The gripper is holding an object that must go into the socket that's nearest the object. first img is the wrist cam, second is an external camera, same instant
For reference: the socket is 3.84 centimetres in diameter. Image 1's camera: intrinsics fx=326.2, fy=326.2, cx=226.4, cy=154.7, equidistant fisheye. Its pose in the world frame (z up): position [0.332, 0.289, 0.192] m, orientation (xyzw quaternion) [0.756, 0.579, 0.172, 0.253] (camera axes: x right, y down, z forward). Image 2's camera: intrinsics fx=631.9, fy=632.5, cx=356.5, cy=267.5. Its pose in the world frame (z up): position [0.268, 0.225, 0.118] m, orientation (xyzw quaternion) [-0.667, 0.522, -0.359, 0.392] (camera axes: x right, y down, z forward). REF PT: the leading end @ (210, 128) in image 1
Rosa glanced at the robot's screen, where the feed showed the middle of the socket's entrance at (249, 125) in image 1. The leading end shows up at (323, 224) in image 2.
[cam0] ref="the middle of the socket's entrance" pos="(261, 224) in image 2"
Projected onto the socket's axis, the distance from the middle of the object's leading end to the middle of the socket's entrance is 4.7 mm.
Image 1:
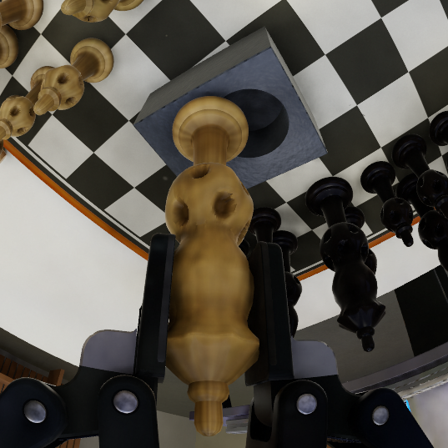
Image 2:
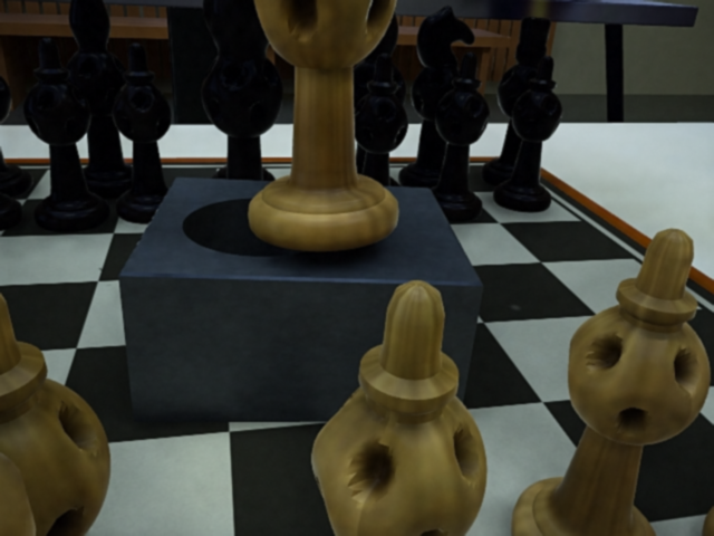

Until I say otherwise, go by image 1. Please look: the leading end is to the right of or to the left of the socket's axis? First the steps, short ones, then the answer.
Leading end at (210, 128), socket at (249, 125)
Gap along the axis ≈ 4.7 mm
Pushed straight in, it lands at (211, 123)
Its miss has a component of 38.2 px to the left
Scale that way ≈ 2.08 px/mm
Offset = 38.2 / 2.08 = 18.4 mm
Final answer: Left

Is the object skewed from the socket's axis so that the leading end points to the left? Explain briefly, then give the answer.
Leading end at (210, 128)
50 mm back along its center line: (210, 202)
If it were straight, that would be at (199, 203)
The difference has a component of 10.9 px to the right
At about 2.89 px/mm, that's 10.9 / 2.89 = 3.8 mm
Its tail end leans asin(3.8 / 50) = 4° that way, so its leading end points to the left
Final answer: Yes

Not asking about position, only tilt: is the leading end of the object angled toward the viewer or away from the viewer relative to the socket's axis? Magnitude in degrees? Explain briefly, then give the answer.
Leading end at (210, 128)
50 mm back along its center line: (210, 202)
If it were straight, that would be at (199, 203)
The difference has a component of 0.9 px toward the viewer
At about 2.07 px/mm, that's 0.9 / 2.07 = 0.4 mm
Its tail end leans asin(0.4 / 50) = 0° that way
Final answer: 0°

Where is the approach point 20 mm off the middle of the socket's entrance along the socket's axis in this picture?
(250, 149)

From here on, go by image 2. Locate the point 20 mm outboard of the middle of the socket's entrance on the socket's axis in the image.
(261, 146)

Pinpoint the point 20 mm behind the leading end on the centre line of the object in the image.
(321, 140)

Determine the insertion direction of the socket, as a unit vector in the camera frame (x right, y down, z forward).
[-0.07, 0.90, 0.43]

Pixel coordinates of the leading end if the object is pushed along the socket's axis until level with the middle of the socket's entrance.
(323, 242)
